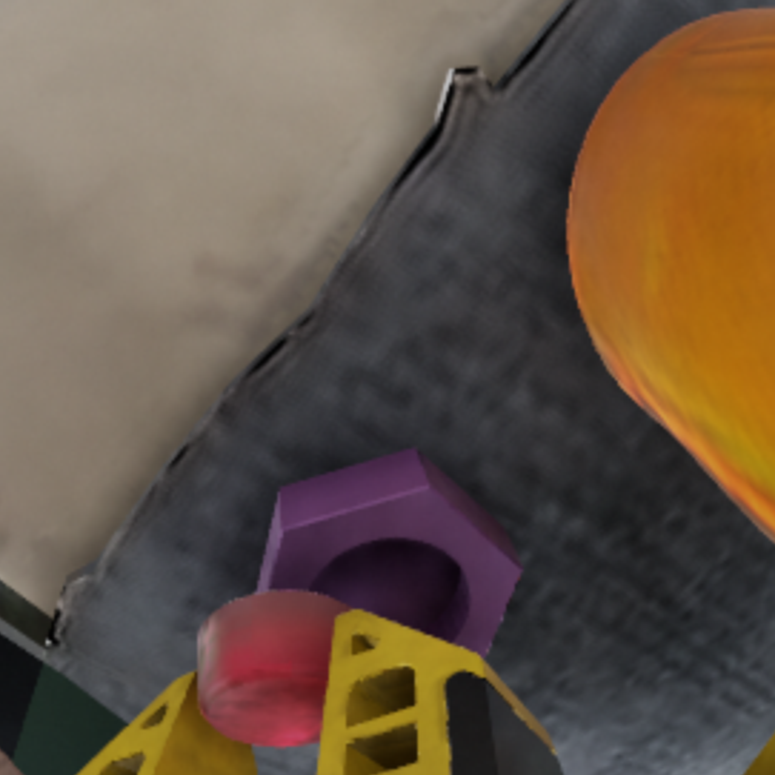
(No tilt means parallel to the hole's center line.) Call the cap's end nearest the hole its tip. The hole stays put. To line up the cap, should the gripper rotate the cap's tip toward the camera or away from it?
Rotate the tip 20° away from the camera.
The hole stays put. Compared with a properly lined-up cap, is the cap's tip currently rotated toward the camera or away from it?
The tip is rotated 20° toward the camera.
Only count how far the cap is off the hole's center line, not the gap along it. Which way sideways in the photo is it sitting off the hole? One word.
left
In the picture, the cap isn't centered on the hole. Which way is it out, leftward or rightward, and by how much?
Leftward, 21 mm
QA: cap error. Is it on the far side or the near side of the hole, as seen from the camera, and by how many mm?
Near side, 3 mm
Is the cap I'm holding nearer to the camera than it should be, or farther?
It's nearer than it should be.
